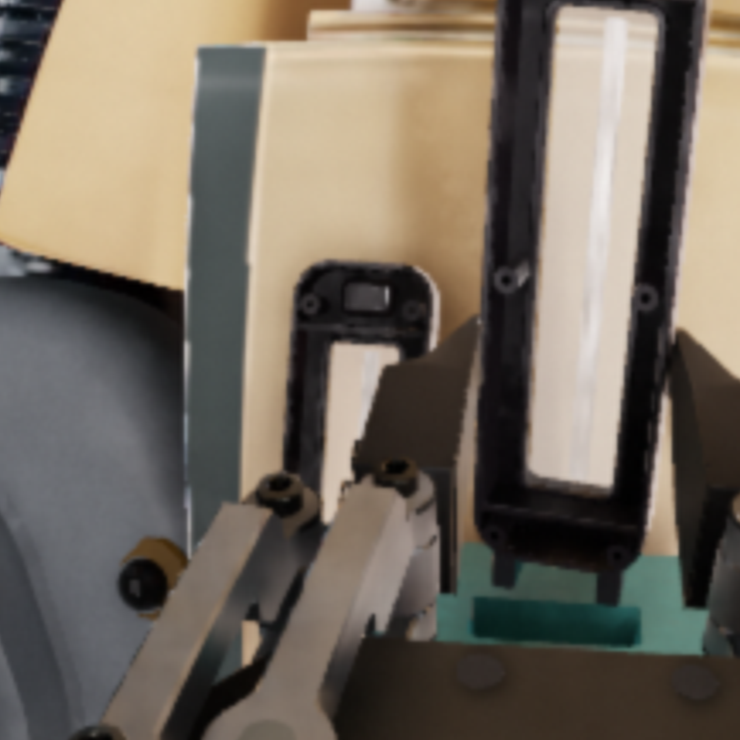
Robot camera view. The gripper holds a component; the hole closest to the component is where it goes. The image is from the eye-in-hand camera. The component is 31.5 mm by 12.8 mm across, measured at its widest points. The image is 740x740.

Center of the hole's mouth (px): (555, 621)
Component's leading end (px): (558, 586)
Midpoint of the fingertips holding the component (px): (575, 326)
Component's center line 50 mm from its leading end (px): (577, 336)
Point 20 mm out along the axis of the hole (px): (562, 529)
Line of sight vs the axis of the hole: 55°
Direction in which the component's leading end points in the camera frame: [-0.08, 0.86, 0.50]
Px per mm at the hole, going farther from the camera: 3.1
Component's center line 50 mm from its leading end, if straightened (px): (576, 336)
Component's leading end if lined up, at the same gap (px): (556, 601)
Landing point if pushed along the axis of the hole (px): (556, 606)
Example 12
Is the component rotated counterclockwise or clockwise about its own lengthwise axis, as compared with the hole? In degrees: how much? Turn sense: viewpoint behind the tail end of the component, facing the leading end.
Clockwise, 11°
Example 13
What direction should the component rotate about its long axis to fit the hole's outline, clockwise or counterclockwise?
Counterclockwise
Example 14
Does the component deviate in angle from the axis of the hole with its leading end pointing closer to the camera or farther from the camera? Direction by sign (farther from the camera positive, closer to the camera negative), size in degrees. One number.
0
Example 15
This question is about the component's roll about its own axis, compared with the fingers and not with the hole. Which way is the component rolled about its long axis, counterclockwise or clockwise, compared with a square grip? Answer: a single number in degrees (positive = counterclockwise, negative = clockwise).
-12
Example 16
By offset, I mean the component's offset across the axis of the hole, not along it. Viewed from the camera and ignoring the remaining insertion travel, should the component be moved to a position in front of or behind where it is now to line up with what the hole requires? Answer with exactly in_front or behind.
in_front
